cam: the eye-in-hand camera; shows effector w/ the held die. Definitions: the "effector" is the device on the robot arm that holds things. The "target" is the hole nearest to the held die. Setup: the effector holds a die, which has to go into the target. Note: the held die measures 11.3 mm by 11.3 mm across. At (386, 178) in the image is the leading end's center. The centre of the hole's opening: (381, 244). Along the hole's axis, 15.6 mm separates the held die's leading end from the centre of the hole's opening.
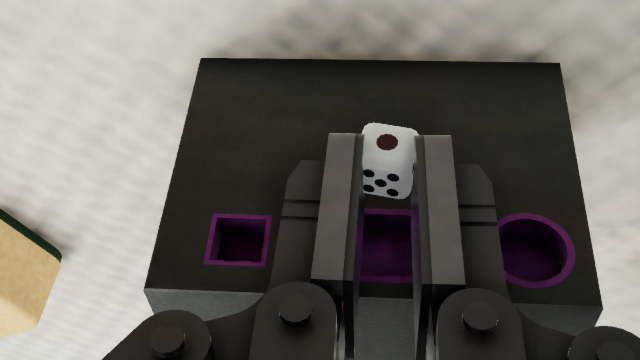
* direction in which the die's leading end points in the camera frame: [0.05, 0.61, 0.79]
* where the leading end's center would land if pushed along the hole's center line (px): (384, 223)
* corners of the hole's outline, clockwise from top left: (346, 213), (418, 215), (418, 277), (342, 274)
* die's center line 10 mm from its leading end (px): (387, 146)
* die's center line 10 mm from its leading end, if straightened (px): (387, 146)
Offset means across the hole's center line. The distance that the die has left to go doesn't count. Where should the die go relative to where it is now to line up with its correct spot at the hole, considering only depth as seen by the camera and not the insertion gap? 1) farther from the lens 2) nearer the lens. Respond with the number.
2
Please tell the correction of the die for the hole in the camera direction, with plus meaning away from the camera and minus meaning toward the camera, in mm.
-5.4 mm
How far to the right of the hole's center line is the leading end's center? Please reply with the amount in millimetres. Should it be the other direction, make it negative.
0.5
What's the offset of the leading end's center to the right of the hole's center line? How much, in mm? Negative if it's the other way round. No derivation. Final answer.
0.5
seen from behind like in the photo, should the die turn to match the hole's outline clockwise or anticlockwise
anticlockwise
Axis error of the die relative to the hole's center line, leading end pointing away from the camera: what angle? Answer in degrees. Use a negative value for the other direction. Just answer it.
0
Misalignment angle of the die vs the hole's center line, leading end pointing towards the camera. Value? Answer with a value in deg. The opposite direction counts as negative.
0
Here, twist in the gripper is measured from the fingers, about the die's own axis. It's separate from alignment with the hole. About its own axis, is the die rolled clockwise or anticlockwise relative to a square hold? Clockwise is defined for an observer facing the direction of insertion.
clockwise
